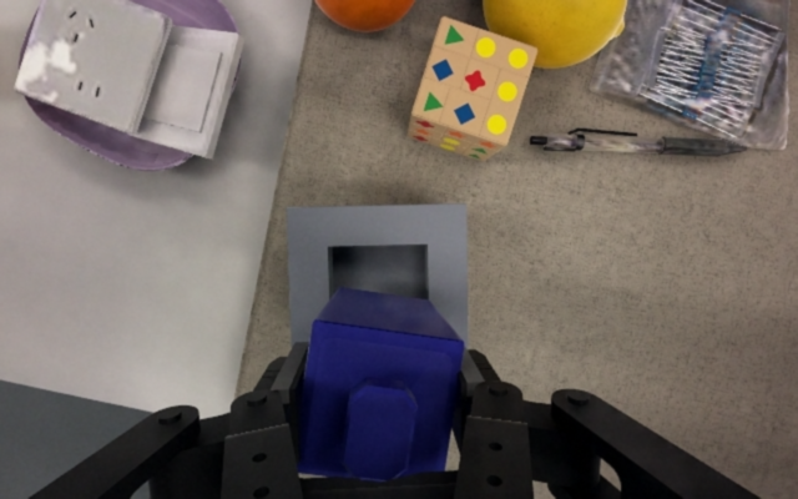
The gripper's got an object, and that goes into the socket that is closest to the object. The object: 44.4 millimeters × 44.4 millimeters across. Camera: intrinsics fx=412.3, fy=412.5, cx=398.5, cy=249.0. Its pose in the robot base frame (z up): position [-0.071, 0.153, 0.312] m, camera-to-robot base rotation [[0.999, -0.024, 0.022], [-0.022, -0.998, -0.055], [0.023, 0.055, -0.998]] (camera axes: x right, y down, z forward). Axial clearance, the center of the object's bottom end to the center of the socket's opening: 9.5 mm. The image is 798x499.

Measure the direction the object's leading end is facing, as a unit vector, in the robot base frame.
[-0.03, -0.02, -1.00]
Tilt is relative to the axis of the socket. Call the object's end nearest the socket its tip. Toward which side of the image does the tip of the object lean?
Left
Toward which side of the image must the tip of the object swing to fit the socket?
Right
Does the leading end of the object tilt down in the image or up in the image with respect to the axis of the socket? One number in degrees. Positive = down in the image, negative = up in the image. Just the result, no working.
1.4
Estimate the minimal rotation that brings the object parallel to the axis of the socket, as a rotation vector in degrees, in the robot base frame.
[1, -2, 0]
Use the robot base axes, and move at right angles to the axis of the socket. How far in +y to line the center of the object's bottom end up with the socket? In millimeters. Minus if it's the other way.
19.6
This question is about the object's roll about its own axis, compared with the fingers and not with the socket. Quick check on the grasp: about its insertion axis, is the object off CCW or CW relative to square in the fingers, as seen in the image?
CW
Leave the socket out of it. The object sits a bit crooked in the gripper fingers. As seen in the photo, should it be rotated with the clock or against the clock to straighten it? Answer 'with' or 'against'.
against
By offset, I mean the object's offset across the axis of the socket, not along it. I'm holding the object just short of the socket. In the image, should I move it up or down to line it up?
up
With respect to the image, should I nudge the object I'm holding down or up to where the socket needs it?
up
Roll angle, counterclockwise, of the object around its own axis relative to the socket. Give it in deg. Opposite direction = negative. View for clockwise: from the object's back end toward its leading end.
-10.1
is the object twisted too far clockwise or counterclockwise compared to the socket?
clockwise
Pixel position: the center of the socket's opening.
x=379, y=294
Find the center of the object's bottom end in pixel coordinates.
x=377, y=339
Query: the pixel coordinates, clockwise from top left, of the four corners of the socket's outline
x=327, y=246, x=428, y=243, x=429, y=342, x=330, y=345
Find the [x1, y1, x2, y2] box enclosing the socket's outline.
[327, 243, 429, 345]
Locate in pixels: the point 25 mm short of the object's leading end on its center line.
x=377, y=354
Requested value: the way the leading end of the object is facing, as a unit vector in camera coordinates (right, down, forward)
[-0.05, -0.03, 1.00]
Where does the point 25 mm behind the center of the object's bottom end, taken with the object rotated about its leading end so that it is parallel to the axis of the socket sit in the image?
x=376, y=355
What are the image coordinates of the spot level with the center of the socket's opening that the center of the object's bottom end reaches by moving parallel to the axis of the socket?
x=378, y=334
